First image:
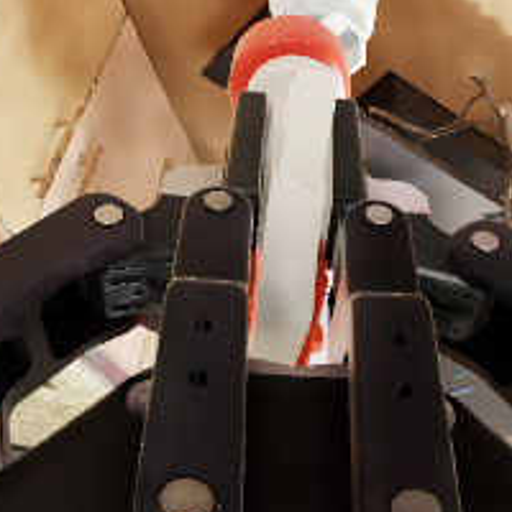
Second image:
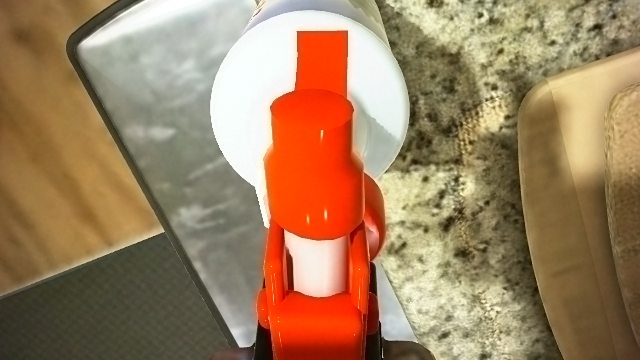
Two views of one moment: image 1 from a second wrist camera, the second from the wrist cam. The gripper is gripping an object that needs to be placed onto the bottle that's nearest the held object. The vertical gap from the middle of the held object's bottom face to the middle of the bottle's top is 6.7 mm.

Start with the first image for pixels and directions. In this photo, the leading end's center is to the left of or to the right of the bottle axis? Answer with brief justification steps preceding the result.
Leading end at (289, 66), bottle at (322, 49)
Gap along the axis ≈ 6.7 mm
Pushed straight on, it lands at (290, 52)
Its miss has a component of 31.2 px to the left
Scale that way ≈ 3.38 px/mm
Offset = 31.2 / 3.38 = 9.2 mm
So: Left
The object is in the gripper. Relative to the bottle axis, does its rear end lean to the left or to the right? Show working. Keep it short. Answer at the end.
Leading end at (289, 66)
50 mm back along its center line: (289, 167)
If it were straight, that would be at (278, 198)
The difference has a component of 10.2 px to the right
At about 4.47 px/mm, that's 10.2 / 4.47 = 2.3 mm
Its rear end leans asin(2.3 / 50) = 3° that way, so its leading end points to the left
So: Right
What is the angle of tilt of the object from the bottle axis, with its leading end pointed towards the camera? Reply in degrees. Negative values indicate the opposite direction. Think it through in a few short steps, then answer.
Leading end at (289, 66)
50 mm back along its center line: (289, 167)
If it were straight, that would be at (278, 198)
The difference has a component of 28.6 px nearer to the camera
At about 2.87 px/mm, that's 28.6 / 2.87 = 10.0 mm
Its rear end leans asin(10.0 / 50) = 12° that way, so its leading end points further from the camera
So: -12
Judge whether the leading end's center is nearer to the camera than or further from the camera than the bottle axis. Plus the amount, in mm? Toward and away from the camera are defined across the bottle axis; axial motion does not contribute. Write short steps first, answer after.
The first image: leading end at (289, 66), bottle at (322, 49)
The second image: leading end at (329, 206), bottle at (301, 205)
Let g be the gap along the axis, d the offset away from the first image's camera, and s the offset to the right in the first image
s ≈ -9.2 mm
In the first image it looks 5.1 mm out along the axis: 0.6 g + 0.8 d + 0.03 s = 5.1
In the second image it looks -0.3 mm out along the axis: 0.45 g - 0.87 d + 0.2 s = -0.3
Solving: g = 6.7 mm, d = 1.7 mm
So: Further, 1.7 mm
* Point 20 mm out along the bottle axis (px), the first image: (321, 93)
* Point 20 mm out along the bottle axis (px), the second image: (298, 236)
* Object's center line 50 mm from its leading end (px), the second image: (324, 333)
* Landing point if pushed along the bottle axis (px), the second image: (329, 197)
